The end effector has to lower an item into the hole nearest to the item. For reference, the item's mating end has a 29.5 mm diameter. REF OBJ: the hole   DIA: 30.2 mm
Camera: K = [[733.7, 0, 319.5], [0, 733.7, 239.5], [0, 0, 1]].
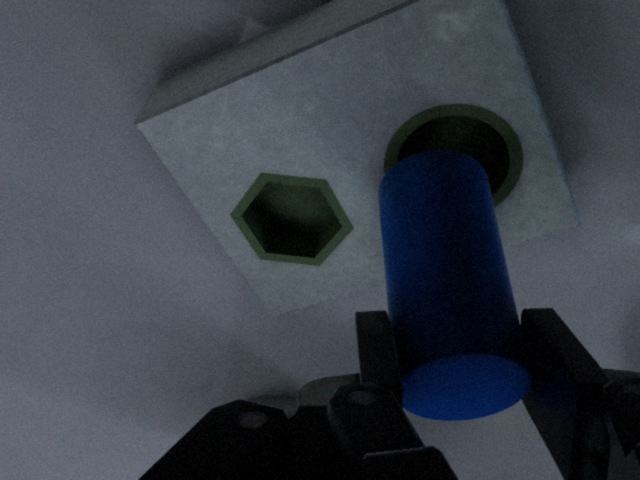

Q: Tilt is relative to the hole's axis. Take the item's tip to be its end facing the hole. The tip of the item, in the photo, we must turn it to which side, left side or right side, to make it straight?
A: right
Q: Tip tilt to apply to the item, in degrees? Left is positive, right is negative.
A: -5.0°
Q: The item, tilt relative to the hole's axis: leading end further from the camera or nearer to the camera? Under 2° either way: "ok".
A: nearer
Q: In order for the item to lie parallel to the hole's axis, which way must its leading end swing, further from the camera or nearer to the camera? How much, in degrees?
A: 12.3° further
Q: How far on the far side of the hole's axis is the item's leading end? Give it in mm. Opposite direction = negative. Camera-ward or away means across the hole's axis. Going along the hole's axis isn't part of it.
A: 4
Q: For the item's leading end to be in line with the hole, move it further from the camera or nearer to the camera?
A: nearer
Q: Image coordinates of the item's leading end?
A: (432, 189)
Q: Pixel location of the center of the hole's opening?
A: (452, 165)
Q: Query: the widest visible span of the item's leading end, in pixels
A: 111
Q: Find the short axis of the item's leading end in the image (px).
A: 75
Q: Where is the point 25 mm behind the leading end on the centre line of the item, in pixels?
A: (444, 261)
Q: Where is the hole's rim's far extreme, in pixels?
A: (454, 210)
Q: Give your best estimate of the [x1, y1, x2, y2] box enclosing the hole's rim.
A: [396, 115, 509, 210]
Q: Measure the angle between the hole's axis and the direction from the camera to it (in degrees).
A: 32.2
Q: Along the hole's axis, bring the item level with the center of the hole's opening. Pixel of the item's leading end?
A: (432, 178)
